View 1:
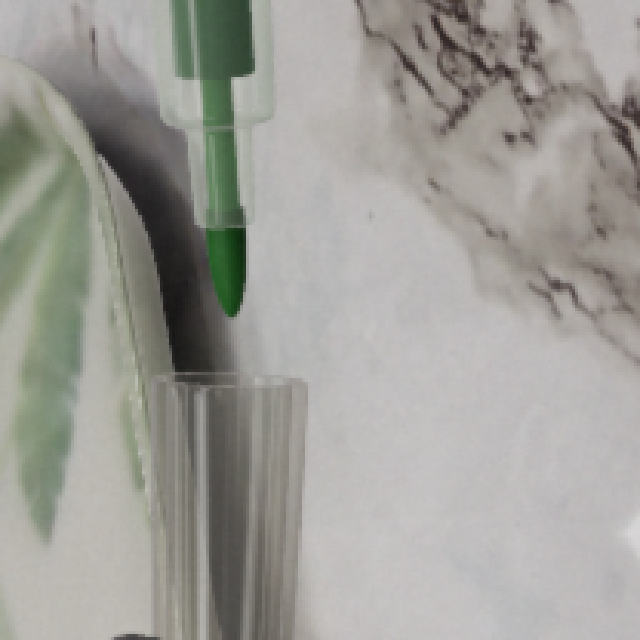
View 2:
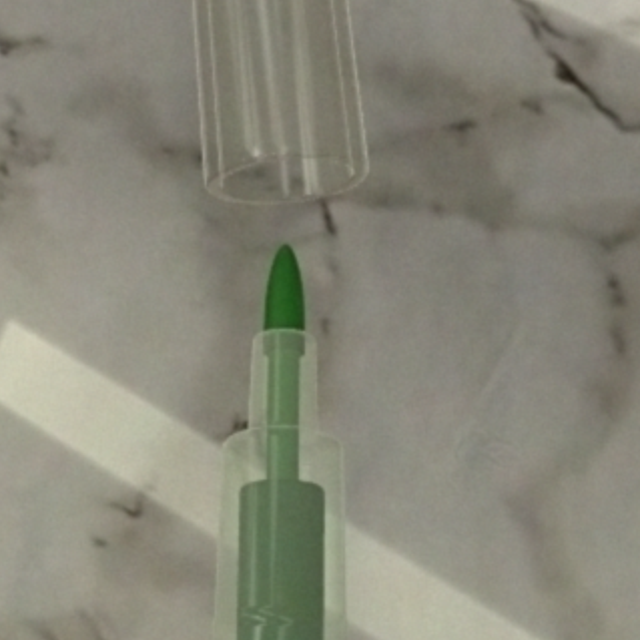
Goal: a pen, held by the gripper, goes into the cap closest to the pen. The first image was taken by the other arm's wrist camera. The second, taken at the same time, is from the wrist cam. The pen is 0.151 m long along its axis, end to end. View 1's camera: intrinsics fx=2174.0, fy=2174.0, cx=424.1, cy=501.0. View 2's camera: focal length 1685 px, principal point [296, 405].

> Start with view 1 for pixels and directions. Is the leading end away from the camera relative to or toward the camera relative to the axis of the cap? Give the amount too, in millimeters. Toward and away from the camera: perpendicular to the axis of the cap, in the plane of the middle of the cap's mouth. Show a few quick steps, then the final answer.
View 1: leading end at [232, 318], cap at [229, 380]
View 2: leading end at [285, 243], cap at [287, 180]
Let g be the gap along the axis, d the offset away from view 1's camera, and s the offset to the right in view 1
s ≈ 0.0 mm
In view 1 it looks 4.1 mm out along the axis: 1.0 g + 0.08 d = 4.1
In view 2 it looks -0.5 mm across the axis (right is positive): 0.96 d - 0.28 s = -0.5
Solving: g = 4.1 mm, d = -0.5 mm
Answer: toward, 0.5 mm

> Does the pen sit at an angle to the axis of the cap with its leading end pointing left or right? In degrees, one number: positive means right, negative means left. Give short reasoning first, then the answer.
Leading end at [232, 318]
10 mm back along its center line: [221, 167]
If it were straight, that would be at [236, 166]
The difference has a component of 14.3 px left
At about 15.33 px/mm, that's 14.3 / 15.33 = 0.9 mm
Its rear end leans asin(0.9 / 10) = 5° that way, so its leading end points right
Answer: 5

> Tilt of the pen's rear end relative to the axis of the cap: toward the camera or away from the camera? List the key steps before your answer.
If it were straight, the pen would be seen about 87° from end-on
It's seen about 79° from end-on
Its rear end leans 87 - 79 = 8° toward the camera, so its leading end points away from the camera
Answer: toward

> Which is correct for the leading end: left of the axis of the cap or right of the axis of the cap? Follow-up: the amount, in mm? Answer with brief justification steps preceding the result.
Leading end at [232, 318], cap at [229, 380]
Gap along the axis ≈ 4.2 mm
Pushed straight in, it lands at [230, 380]
Its miss has a component of 0.7 px right
Scale that way ≈ 15.02 px/mm
Offset = 0.7 / 15.02 = 0.0 mm
Answer: 0.0 mm

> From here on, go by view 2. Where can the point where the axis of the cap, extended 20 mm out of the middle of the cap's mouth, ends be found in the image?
[318, 490]

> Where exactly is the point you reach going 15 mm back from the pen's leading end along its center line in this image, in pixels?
[282, 473]

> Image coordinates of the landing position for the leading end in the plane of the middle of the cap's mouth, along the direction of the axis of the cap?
[279, 180]

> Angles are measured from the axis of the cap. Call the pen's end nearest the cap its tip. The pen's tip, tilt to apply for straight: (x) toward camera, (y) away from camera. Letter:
x

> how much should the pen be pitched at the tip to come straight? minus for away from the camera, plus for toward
+7°
